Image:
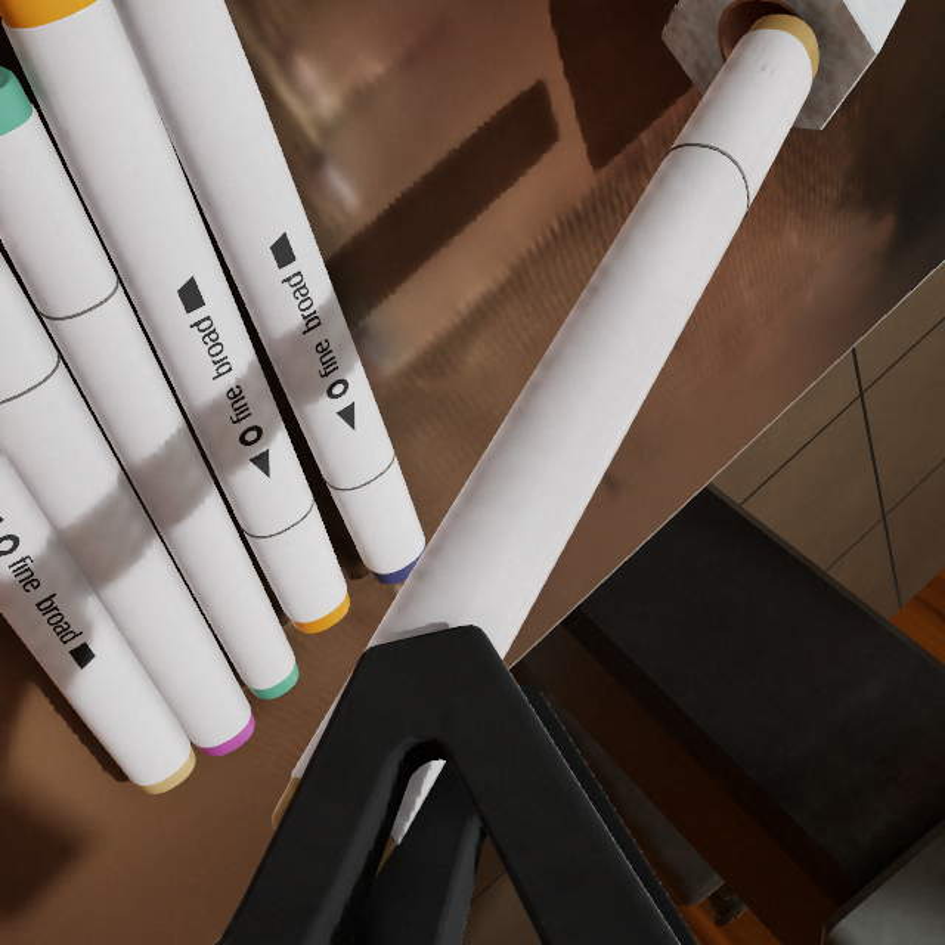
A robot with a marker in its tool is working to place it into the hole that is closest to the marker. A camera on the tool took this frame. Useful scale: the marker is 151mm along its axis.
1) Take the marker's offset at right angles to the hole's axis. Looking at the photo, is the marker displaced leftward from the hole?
No
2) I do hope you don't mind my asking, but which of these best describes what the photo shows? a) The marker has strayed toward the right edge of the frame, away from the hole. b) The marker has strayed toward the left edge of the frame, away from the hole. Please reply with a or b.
a
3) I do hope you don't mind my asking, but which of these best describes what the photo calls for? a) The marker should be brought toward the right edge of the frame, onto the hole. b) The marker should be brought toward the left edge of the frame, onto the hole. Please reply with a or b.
b
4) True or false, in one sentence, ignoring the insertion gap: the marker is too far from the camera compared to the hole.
False, it is not too far from the camera.
